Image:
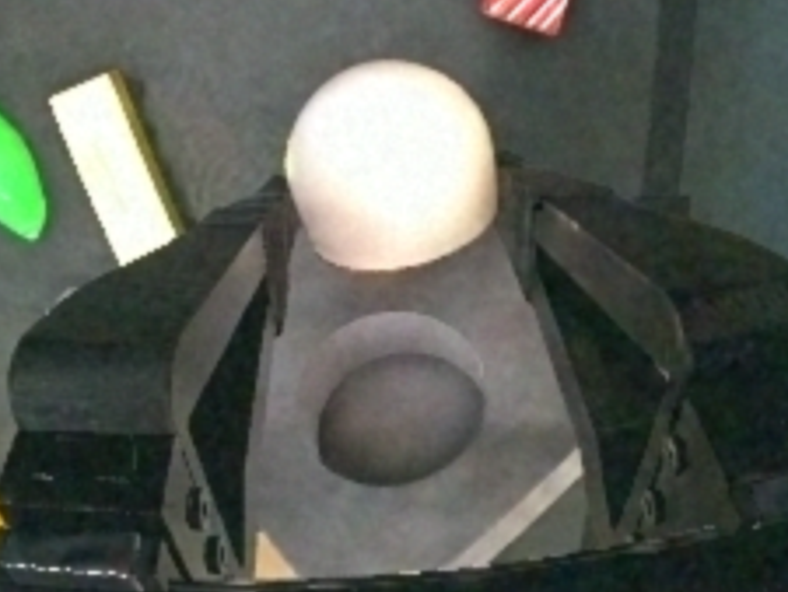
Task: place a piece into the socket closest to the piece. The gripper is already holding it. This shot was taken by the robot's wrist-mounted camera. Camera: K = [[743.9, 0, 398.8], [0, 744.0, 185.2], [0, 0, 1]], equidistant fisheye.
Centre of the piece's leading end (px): [404, 221]
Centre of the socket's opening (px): [389, 394]
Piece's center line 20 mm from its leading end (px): [382, 127]
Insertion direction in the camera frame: [0.15, 0.65, 0.74]
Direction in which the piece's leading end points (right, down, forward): [0.21, 0.88, 0.43]
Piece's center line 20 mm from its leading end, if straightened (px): [387, 150]
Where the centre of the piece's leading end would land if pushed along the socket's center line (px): [423, 300]

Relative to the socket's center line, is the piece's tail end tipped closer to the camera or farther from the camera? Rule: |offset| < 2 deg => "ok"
Farther

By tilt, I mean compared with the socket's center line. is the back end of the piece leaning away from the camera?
yes

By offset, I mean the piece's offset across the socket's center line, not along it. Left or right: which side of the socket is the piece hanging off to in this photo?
right

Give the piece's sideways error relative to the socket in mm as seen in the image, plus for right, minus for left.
+13 mm

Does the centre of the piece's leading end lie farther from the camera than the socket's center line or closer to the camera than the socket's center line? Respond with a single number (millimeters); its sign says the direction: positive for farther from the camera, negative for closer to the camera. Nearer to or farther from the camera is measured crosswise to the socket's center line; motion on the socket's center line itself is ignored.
20

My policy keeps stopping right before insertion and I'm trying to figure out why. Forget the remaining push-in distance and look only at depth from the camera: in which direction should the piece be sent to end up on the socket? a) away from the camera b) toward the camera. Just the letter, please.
b
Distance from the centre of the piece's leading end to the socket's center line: 24 mm
